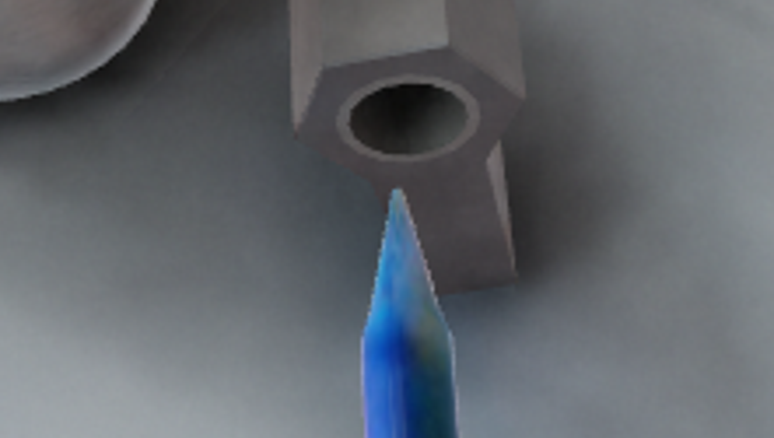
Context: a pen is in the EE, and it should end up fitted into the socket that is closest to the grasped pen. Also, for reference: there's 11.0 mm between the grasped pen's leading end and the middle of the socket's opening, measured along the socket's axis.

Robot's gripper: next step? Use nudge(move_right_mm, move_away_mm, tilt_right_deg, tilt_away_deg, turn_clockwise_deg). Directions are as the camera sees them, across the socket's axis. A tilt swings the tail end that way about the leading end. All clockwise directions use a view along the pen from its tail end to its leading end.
nudge(1.8, 2.5, 0, 0, 0)
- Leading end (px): [397, 191]
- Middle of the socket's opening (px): [408, 120]
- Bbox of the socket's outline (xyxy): [348, 82, 468, 155]
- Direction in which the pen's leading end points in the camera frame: [-0.08, -0.91, 0.41]
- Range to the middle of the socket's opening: 14.8 cm
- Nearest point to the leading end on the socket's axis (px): [415, 202]
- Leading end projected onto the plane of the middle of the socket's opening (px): [391, 108]
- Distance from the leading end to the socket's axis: 3 mm
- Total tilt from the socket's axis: 1°
